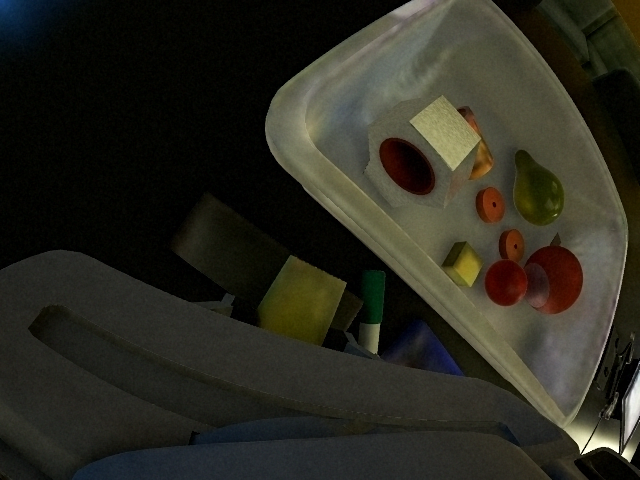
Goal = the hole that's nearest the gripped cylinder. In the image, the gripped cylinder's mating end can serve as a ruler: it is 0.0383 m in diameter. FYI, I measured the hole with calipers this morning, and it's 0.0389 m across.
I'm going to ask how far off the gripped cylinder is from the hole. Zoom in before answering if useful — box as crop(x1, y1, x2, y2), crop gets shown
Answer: crop(130, 80, 510, 460)
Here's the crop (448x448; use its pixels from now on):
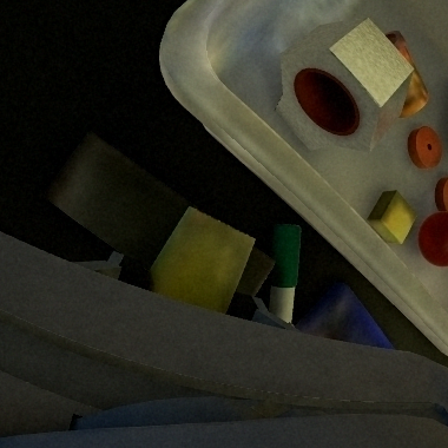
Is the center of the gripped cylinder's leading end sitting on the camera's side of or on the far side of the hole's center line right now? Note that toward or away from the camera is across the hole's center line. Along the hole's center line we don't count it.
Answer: Camera's side
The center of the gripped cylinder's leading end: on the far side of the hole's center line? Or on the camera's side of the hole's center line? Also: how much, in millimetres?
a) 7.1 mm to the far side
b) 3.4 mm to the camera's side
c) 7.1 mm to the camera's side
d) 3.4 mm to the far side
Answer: c
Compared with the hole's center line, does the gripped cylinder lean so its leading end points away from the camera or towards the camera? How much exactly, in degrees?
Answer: Towards, 10.1°
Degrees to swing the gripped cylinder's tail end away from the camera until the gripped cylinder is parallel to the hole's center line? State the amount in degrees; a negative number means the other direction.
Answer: -10.1
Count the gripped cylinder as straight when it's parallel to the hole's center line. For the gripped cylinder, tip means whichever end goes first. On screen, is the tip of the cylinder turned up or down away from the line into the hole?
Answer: up
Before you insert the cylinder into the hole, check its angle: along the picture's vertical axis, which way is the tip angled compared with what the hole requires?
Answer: Up
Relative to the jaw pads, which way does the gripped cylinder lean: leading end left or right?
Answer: Right
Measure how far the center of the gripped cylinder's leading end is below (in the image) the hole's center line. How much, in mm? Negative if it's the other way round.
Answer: 7.3
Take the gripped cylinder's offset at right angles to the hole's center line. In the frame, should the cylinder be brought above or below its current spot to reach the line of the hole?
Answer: Above
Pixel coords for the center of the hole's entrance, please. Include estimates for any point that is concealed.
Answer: (325, 103)
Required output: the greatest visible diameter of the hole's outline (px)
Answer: 72 px
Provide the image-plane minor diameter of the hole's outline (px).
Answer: 42 px
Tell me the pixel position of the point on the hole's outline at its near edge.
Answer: (341, 86)
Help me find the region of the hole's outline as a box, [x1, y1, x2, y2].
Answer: [297, 72, 355, 132]
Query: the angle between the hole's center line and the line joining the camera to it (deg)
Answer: 53.7°
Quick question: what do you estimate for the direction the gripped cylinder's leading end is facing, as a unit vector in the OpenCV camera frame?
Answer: [0.45, -0.89, 0.08]
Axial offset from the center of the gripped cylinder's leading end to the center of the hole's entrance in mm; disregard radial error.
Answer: 86.5 mm
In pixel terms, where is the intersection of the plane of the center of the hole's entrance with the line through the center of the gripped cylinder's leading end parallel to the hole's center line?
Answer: (340, 107)
